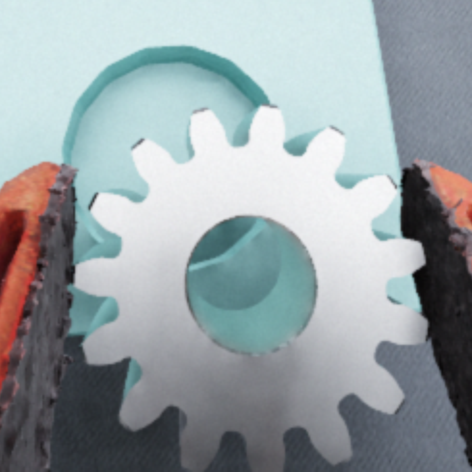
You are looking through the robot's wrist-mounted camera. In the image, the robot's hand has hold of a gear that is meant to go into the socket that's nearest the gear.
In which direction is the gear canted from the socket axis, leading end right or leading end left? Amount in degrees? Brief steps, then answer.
Leading end at (232, 257)
20 mm back along its center line: (245, 276)
If it were straight, that would be at (249, 264)
The difference has a component of 3.6 px left
At about 7.96 px/mm, that's 3.6 / 7.96 = 0.5 mm
Its top leans asin(0.5 / 20) = 1° that way, so its leading end points right
=> 1° right

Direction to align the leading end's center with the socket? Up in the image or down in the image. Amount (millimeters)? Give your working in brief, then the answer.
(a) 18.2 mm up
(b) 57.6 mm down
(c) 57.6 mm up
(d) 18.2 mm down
Leading end at (232, 257), socket at (174, 152)
Gap along the axis ≈ 22.8 mm
Pushed straight in, it lands at (218, 252)
Its miss has a component of 99.8 px down in the image
Scale that way ≈ 5.49 px/mm
Offset = 99.8 / 5.49 = 18.2 mm
=> a

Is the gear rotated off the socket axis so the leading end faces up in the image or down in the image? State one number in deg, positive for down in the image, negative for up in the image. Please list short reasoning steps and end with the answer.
Leading end at (232, 257)
20 mm back along its center line: (245, 276)
If it were straight, that would be at (249, 264)
The difference has a component of 12.8 px down in the image
At about 8.51 px/mm, that's 12.8 / 8.51 = 1.5 mm
Its top leans asin(1.5 / 20) = 4° that way, so its leading end points up in the image
=> -4
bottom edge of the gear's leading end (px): (235, 411)
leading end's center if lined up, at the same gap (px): (177, 138)
